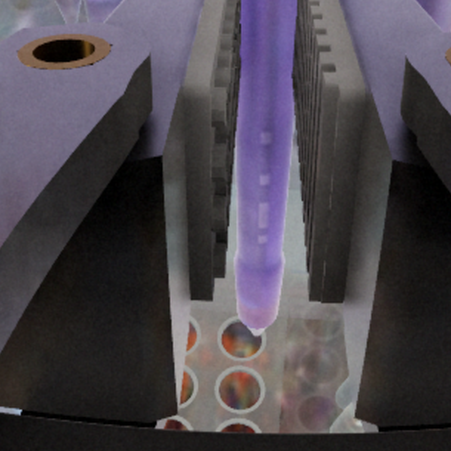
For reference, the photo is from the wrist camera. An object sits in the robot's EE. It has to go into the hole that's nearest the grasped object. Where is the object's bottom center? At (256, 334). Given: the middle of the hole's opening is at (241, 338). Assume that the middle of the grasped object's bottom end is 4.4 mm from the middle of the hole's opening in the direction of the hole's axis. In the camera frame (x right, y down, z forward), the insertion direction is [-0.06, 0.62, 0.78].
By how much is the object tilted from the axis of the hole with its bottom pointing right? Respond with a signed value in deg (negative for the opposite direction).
4
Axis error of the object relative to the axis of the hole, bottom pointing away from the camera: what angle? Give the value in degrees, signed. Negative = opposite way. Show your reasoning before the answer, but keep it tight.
Bottom at (256, 334)
50 mm back along its center line: (259, 246)
If it were straight, that would be at (272, 272)
The difference has a component of 23.9 px farther from the camera
At about 4.29 px/mm, that's 23.9 / 4.29 = 5.6 mm
Its back end leans asin(5.6 / 50) = 6° that way, so its bottom points closer to the camera
Answer: -6
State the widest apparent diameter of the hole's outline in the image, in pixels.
41 px
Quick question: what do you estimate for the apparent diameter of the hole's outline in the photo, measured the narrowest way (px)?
39 px
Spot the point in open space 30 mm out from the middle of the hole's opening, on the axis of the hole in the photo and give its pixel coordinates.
(248, 306)
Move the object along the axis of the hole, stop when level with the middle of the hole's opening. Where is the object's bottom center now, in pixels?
(255, 338)
